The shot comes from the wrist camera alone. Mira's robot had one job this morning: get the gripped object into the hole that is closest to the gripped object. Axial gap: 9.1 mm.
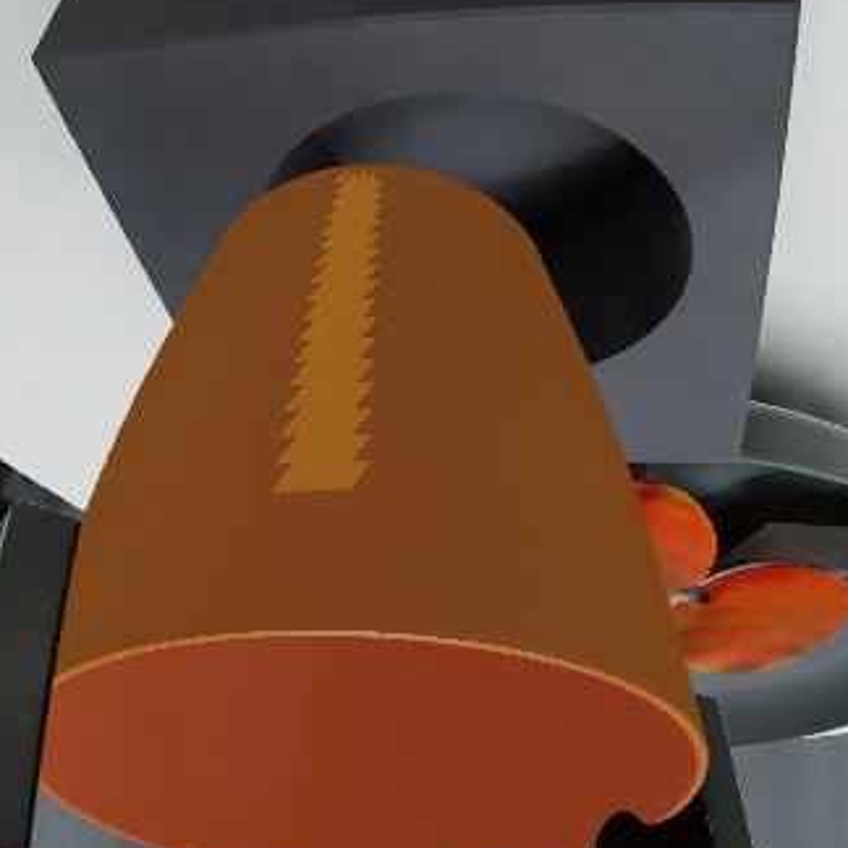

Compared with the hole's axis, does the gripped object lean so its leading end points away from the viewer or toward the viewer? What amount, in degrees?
away, 8 degrees
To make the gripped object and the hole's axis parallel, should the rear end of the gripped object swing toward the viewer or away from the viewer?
away
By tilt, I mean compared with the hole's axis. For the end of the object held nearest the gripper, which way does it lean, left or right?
right
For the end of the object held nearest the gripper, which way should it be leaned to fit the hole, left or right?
left
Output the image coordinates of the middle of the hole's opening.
(474, 257)
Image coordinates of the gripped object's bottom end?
(378, 292)
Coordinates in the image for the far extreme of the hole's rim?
(452, 377)
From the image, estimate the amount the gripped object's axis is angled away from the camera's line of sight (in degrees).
44 degrees
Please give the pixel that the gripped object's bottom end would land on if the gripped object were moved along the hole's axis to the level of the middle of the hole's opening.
(385, 247)
